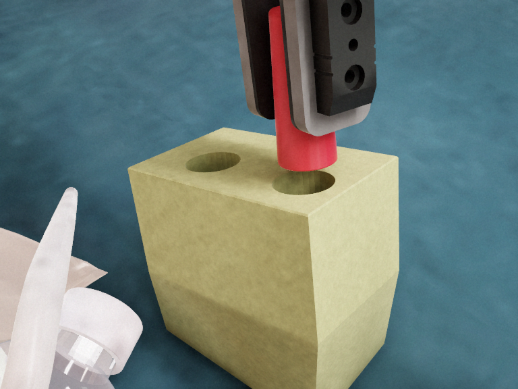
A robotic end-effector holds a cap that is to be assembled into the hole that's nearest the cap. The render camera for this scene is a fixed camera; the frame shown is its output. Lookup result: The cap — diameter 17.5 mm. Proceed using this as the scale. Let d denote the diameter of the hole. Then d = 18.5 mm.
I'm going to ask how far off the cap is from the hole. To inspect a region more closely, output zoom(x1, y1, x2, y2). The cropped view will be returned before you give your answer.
zoom(220, 100, 360, 240)
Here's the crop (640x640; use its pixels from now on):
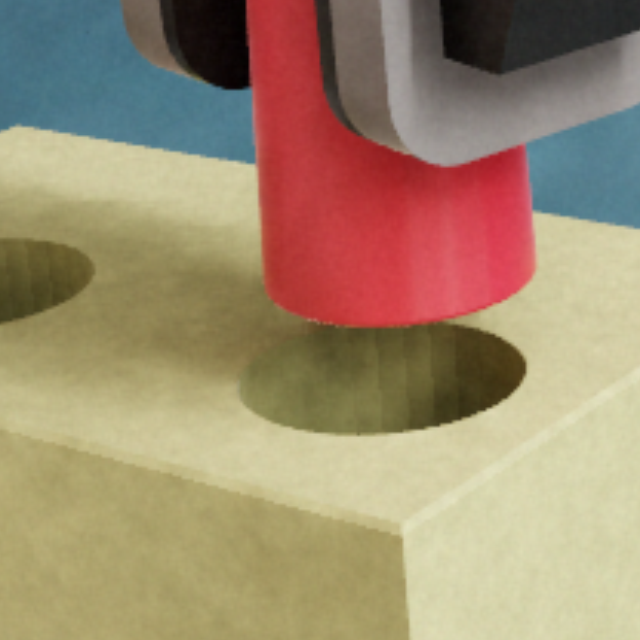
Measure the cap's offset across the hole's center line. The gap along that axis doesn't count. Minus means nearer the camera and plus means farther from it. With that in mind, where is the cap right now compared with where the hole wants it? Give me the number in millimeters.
+4 mm
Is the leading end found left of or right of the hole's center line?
Right
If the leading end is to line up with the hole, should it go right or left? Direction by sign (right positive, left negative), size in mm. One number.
-2
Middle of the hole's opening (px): (381, 375)
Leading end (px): (400, 276)
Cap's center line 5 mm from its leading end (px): (394, 203)
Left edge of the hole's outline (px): (236, 386)
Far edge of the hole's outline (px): (377, 321)
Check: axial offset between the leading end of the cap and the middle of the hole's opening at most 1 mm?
No
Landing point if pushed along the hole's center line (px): (405, 351)
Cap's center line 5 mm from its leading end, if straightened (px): (394, 202)
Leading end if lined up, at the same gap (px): (375, 299)
